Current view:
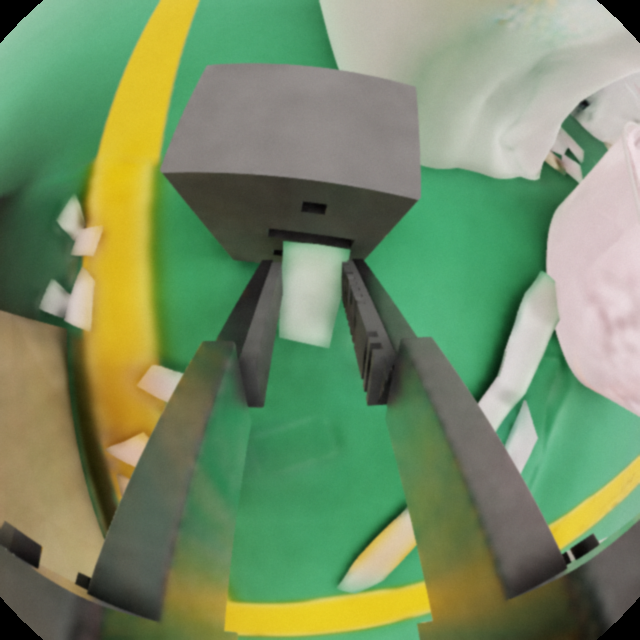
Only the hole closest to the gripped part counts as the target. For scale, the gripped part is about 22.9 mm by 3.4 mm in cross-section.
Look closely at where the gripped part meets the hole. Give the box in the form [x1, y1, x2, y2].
[230, 210, 440, 420]
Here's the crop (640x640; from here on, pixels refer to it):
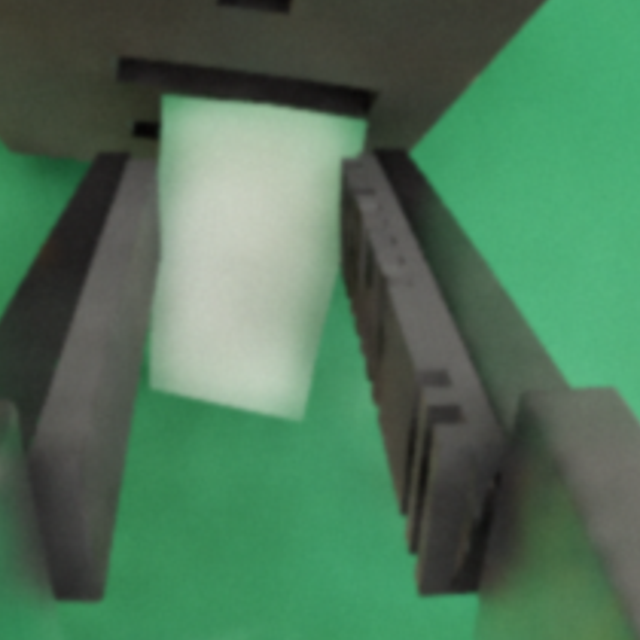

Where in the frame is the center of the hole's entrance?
[243, 84]

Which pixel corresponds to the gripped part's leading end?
[265, 105]

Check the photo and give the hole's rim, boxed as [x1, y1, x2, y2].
[108, 56, 377, 113]

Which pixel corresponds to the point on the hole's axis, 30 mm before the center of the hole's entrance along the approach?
[206, 365]

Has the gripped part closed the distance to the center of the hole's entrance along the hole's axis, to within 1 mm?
yes

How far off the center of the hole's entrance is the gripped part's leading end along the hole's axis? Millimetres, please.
0.4 mm

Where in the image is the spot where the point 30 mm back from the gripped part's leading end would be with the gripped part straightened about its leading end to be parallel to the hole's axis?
[231, 373]

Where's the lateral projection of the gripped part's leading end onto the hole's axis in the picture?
[242, 88]

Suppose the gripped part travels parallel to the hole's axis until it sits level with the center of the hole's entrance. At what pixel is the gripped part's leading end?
[266, 101]

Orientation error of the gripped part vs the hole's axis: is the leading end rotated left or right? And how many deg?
right, 1 degree

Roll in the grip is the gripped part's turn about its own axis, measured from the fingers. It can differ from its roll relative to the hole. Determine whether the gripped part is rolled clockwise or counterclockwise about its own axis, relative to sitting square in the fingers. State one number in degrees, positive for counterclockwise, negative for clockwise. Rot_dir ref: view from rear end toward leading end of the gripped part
+7

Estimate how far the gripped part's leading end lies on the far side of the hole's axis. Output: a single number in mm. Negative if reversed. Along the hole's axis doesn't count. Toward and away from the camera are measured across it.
+4.8

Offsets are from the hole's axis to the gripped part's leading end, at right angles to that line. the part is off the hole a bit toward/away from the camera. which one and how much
away, 4.8 mm

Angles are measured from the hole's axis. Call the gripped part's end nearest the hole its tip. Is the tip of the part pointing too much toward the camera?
Yes

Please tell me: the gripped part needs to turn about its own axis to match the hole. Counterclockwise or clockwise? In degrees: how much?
clockwise, 7 degrees

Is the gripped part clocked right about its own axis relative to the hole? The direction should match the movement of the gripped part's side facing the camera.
no

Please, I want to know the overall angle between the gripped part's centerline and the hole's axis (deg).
12 degrees
